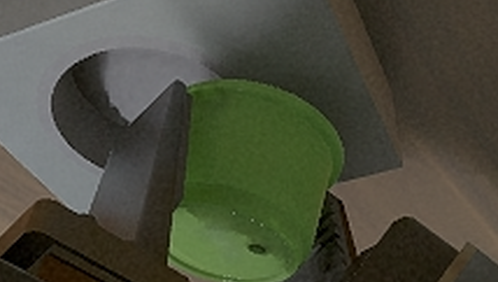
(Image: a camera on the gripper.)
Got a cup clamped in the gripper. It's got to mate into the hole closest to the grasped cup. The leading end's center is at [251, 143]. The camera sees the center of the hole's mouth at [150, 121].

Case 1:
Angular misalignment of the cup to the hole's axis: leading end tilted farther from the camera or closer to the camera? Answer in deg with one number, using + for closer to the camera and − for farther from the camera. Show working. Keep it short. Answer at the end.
If it were straight, the cup would be seen about 48° from end-on
It's seen about 54° from end-on
Its back end leans 54 - 48 = 6° farther from the camera, so its leading end points closer to the camera
Answer: 6
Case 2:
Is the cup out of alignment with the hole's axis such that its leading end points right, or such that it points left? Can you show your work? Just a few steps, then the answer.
Leading end at [251, 143]
30 mm back along its center line: [221, 243]
If it were straight, that would be at [243, 240]
The difference has a component of 20.2 px left
At about 4.29 px/mm, that's 20.2 / 4.29 = 4.7 mm
Its back end leans asin(4.7 / 30) = 9° that way, so its leading end points right
Answer: right
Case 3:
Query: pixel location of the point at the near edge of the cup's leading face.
[265, 82]
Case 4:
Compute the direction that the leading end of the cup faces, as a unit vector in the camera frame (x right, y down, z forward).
[0.17, -0.71, 0.68]
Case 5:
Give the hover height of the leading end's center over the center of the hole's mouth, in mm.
7.7
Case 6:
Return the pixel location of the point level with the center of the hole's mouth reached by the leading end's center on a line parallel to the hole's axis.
[252, 122]
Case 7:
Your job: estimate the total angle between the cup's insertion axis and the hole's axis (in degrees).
11
